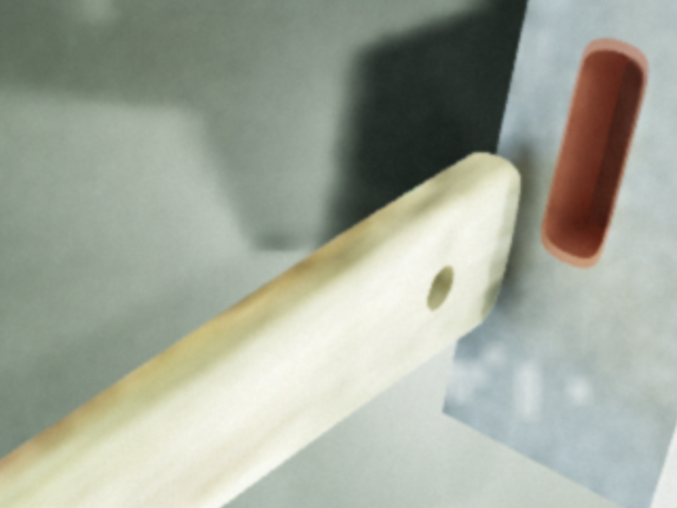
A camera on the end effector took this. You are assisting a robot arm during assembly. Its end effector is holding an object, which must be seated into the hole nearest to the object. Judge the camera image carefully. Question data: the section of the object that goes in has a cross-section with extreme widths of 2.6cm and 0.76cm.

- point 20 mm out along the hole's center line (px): x=498, y=193
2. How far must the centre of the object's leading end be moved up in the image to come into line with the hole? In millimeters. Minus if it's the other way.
4.2
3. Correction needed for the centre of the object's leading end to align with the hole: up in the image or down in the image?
up
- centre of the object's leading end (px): x=492, y=229
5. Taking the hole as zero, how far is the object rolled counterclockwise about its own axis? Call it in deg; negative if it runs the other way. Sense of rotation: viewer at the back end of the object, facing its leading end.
-1
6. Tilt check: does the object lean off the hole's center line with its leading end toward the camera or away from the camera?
away
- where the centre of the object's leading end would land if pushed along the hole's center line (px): x=501, y=225
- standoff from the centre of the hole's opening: 2.0 mm
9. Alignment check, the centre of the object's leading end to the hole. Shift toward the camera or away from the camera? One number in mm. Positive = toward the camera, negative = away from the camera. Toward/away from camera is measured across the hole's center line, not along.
17.4
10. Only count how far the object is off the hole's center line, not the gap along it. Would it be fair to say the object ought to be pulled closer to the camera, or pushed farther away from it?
pulled
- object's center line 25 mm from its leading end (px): x=401, y=296
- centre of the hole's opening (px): x=592, y=157
